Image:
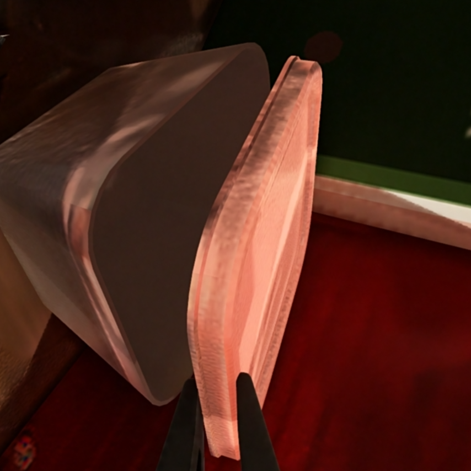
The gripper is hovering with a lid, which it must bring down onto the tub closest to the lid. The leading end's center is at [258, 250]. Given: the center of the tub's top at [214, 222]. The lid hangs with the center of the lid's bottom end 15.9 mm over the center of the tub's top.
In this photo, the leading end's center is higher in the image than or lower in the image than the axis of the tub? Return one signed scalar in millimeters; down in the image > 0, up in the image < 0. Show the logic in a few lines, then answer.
Leading end at [258, 250], tub at [214, 222]
Gap along the axis ≈ 15.9 mm
Pushed straight on, it lands at [217, 238]
Its miss has a component of 15.0 px down in the image
Scale that way ≈ 2.93 px/mm
Offset = 15.0 / 2.93 = 5.1 mm
Answer: 5.1

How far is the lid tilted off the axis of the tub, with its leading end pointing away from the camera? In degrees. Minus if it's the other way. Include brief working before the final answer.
If it were straight, the lid would be seen about 70° from end-on
It's seen about 79° from end-on
Its back end leans 79 - 70 = 9° away from the camera, so its leading end points toward the camera
Answer: -9

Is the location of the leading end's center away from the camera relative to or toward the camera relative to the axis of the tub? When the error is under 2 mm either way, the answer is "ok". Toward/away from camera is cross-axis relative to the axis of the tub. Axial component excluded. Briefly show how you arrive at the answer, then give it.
Leading end at [258, 250], tub at [214, 222]
Gap along the axis ≈ 15.9 mm
Pushed straight on, it lands at [217, 238]
Its miss has a component of 7.7 px away from the camera
Scale that way ≈ 1.25 px/mm
Offset = 7.7 / 1.25 = 6.2 mm
Answer: away

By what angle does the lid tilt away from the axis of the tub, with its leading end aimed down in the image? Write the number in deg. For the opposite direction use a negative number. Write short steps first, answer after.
Leading end at [258, 250]
10 mm back along its center line: [288, 257]
If it were straight, that would be at [286, 259]
The difference has a component of 2.1 px up in the image
At about 3.07 px/mm, that's 2.1 / 3.07 = 0.7 mm
Its back end leans asin(0.7 / 10) = 4° that way, so its leading end points down in the image
Answer: 4

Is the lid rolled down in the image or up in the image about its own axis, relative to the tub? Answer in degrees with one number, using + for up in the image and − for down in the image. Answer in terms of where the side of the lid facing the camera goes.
-1

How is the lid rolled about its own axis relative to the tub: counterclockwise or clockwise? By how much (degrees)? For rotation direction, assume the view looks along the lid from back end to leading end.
counterclockwise, 1°
